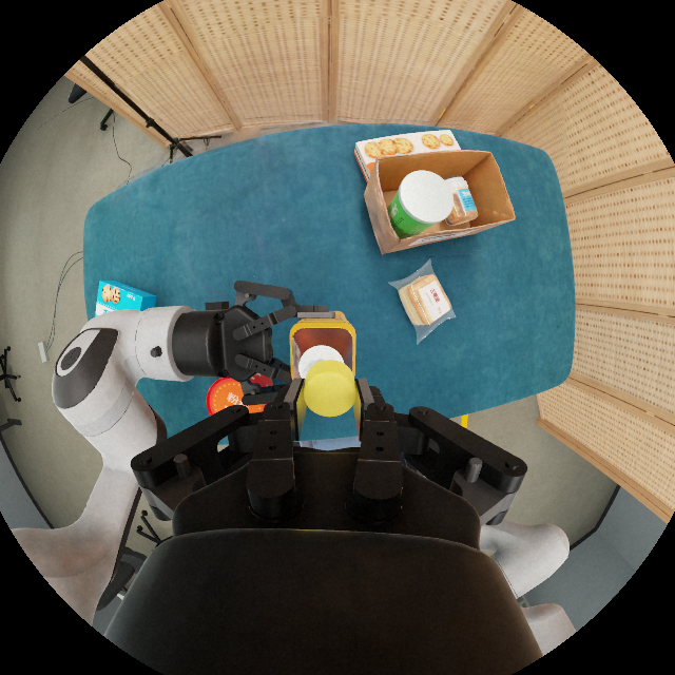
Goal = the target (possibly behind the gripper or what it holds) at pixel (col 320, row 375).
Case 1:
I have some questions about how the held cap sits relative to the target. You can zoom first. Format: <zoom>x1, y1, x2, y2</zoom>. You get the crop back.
<zoom>270, 320, 380, 430</zoom>
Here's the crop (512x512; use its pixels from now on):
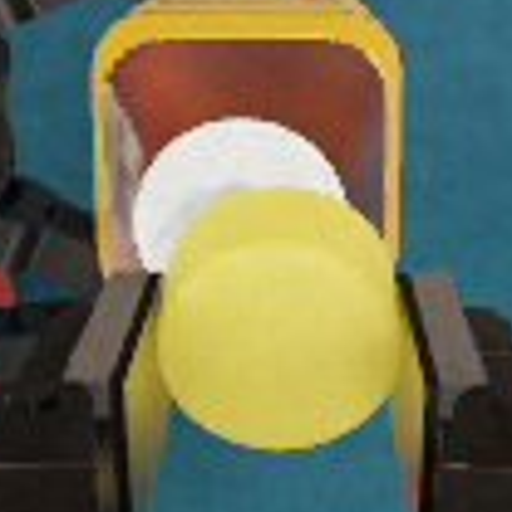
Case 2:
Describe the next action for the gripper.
Tilt the held cap's back end 9 degrees towards the camera, pivoting on its leading end. Shift the held cap 6 mm left and 2 mm towards the camera. Then guide it straight on.
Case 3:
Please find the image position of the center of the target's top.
(237, 258)
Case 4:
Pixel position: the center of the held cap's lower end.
(279, 288)
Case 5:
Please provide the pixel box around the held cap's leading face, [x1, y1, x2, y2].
[165, 185, 393, 383]
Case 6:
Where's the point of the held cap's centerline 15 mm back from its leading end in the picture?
(279, 345)
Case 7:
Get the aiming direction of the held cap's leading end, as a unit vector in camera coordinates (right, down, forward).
[-0.03, -0.32, 0.95]
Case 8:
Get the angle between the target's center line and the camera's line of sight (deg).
18 degrees
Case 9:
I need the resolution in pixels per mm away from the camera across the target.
6.8
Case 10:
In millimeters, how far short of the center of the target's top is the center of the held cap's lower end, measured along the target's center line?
6 mm
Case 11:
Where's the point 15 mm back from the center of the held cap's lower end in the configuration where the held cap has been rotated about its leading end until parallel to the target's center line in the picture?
(279, 328)
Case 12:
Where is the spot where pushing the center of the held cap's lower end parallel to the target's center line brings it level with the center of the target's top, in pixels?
(279, 274)
